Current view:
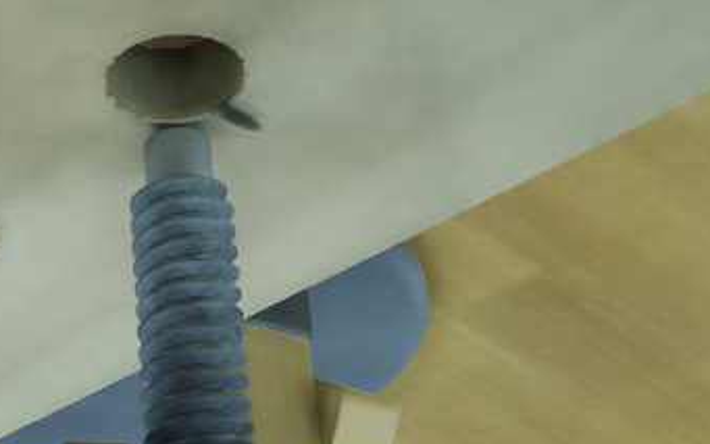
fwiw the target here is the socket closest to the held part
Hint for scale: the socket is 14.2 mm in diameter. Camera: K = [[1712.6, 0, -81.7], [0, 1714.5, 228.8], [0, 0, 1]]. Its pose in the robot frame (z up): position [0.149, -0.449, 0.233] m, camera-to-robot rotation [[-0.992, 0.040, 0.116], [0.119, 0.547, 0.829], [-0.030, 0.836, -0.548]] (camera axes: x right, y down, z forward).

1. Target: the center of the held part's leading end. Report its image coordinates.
[176, 141]
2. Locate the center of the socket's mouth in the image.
[175, 80]
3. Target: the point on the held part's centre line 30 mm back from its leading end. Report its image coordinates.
[195, 400]
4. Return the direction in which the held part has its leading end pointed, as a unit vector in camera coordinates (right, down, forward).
[0.00, -0.90, 0.44]
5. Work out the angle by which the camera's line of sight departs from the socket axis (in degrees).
52°
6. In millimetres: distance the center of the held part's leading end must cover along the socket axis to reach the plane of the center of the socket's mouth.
1 mm
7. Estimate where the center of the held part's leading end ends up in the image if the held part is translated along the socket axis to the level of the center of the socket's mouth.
[175, 132]
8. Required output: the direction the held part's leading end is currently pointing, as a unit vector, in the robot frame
[0.01, -0.12, -0.99]
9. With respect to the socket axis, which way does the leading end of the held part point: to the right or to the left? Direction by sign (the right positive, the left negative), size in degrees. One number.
0
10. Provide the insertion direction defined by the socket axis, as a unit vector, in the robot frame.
[0.00, 0.00, -1.00]
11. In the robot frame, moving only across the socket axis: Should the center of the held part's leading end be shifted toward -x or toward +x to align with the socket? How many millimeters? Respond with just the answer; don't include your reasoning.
0 mm
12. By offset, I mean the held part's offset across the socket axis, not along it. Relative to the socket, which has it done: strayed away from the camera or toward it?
away
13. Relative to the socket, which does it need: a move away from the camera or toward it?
toward
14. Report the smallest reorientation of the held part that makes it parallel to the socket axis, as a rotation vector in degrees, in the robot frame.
[7, 1, 0]
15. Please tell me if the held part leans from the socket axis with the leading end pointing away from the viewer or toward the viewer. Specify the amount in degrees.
Toward, 7°
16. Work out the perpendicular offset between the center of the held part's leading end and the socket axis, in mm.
9 mm
